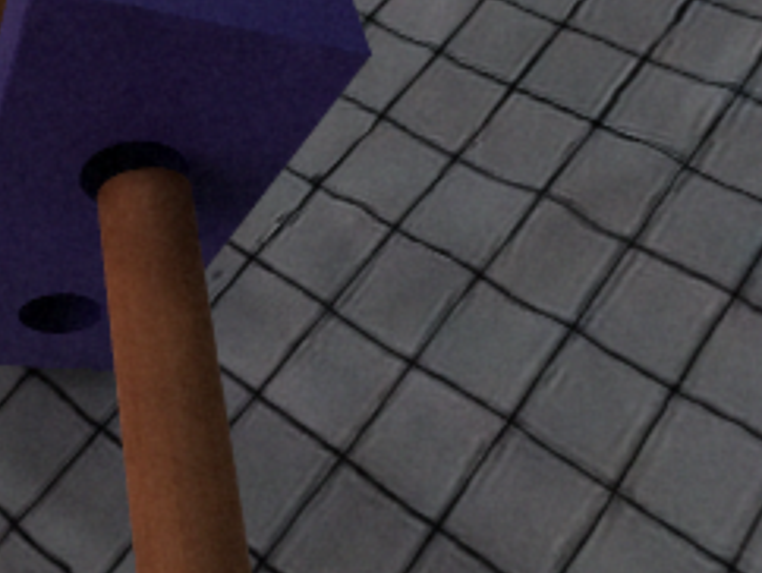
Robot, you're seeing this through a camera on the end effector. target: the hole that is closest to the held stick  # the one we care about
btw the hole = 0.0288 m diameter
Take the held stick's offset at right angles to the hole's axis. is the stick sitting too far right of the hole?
yes

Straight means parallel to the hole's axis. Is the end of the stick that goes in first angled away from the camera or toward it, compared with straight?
toward

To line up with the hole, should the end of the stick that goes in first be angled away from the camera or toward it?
away
